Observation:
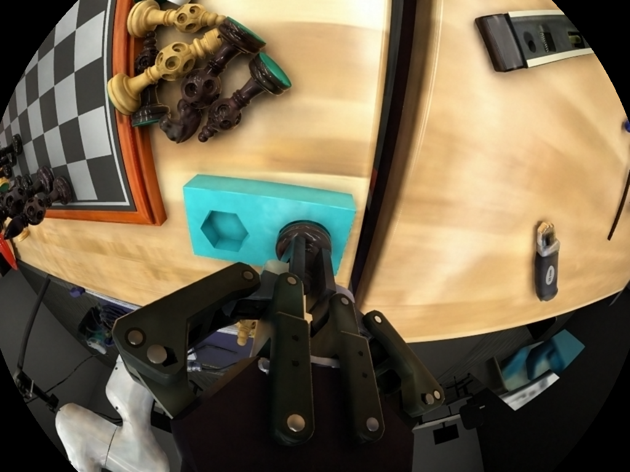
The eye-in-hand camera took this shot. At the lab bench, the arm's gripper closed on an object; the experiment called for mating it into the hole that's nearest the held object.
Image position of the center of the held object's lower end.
(304, 243)

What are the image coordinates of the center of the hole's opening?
(304, 243)

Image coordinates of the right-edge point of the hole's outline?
(332, 246)

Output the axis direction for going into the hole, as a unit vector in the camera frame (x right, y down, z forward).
[0.02, -0.58, 0.81]

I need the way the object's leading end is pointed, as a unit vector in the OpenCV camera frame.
[0.03, -0.63, 0.78]

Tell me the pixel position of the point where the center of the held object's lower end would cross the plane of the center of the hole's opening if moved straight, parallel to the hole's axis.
(304, 237)

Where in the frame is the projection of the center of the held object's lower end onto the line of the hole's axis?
(303, 249)

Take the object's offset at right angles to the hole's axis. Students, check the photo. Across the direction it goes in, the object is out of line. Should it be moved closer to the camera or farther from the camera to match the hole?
Farther

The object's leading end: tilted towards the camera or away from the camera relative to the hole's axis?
towards

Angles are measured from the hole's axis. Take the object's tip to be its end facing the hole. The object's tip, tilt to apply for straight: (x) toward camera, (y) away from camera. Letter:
y

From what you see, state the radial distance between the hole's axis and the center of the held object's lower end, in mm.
5.1 mm
